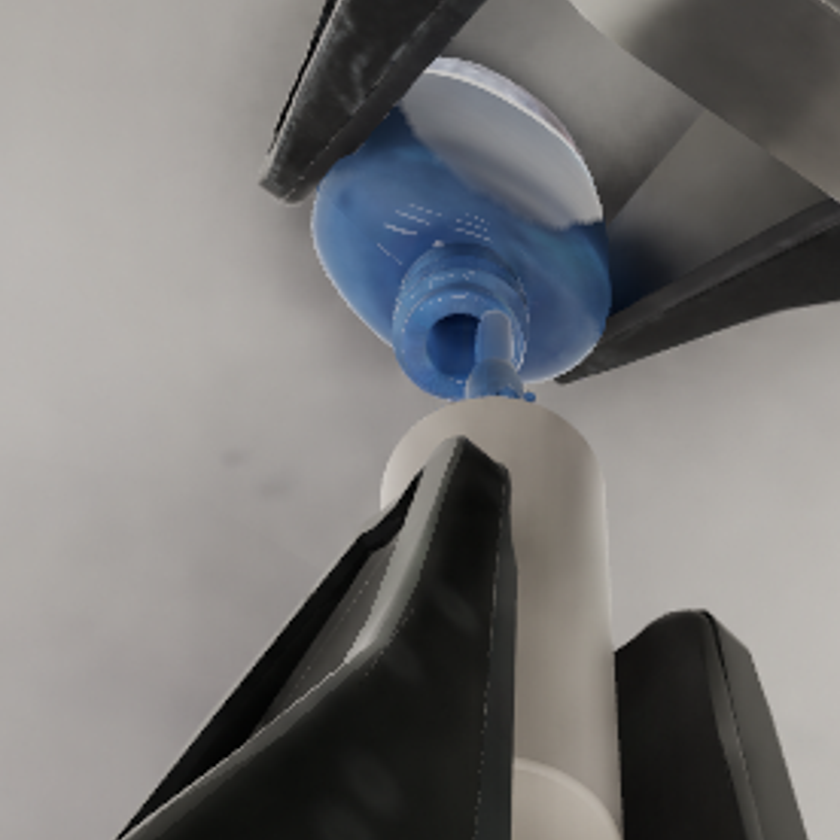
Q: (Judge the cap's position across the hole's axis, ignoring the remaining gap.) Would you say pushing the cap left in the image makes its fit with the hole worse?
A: No
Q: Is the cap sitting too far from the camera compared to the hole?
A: No
